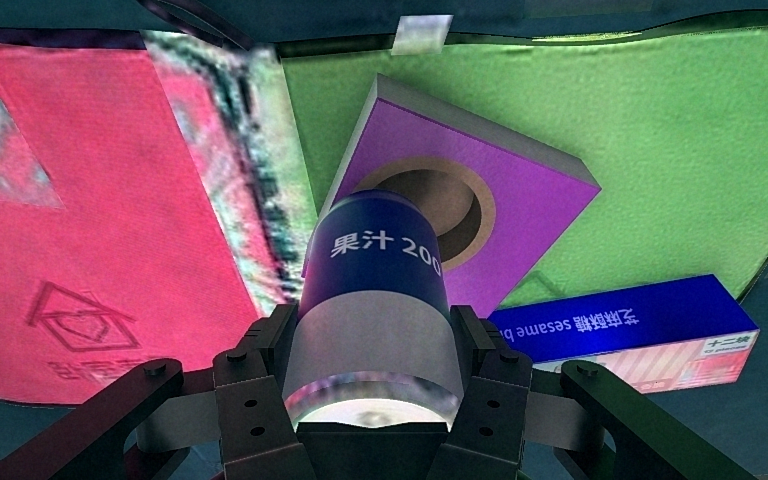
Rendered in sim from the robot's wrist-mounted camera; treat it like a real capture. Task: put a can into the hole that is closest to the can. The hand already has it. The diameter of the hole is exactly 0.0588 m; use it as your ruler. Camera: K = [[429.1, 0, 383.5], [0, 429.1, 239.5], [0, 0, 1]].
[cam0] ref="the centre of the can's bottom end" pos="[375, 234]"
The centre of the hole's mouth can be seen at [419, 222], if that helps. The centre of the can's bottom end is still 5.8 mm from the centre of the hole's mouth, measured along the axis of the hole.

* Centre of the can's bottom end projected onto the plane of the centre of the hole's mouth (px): [375, 226]
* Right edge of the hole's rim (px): [481, 219]
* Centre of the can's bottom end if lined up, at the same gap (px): [420, 230]
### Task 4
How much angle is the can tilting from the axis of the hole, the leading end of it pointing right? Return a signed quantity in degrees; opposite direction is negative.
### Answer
0
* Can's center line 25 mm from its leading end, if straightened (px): [374, 271]
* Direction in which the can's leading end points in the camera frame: [-0.01, -0.61, 0.79]
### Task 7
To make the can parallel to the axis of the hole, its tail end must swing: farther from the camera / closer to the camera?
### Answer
Farther
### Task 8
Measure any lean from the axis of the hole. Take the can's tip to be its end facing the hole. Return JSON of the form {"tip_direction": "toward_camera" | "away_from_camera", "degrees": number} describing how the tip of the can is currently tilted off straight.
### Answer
{"tip_direction": "away_from_camera", "degrees": 2}
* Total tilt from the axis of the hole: 2 degrees
